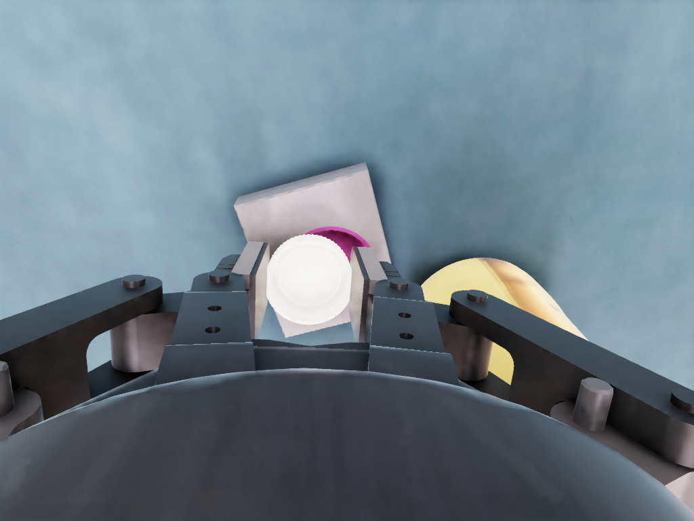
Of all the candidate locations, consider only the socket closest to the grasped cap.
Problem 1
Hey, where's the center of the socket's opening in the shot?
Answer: [330, 268]
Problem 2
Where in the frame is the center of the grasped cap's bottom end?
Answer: [309, 273]
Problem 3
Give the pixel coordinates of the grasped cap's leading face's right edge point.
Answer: [350, 273]
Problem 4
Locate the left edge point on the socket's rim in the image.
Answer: [289, 268]
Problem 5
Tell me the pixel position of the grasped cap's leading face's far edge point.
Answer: [309, 311]
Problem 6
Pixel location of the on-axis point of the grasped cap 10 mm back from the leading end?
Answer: [309, 282]
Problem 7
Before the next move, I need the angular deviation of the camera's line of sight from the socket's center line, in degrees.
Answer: 26.7°
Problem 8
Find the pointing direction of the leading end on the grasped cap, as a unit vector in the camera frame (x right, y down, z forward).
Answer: [-0.07, -0.29, 0.95]
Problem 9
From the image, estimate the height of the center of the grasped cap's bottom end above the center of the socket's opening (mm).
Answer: 7.2 mm
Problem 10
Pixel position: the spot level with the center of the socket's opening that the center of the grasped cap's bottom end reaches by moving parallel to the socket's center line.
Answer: [310, 264]
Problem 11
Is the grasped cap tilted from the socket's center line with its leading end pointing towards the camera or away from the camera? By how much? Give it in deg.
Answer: Away, 8.7°
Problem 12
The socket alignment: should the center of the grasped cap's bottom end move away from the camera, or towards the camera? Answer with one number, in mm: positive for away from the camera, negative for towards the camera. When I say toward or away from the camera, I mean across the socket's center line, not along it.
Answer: 1.7
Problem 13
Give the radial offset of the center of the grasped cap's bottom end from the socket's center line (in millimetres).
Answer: 7.9 mm
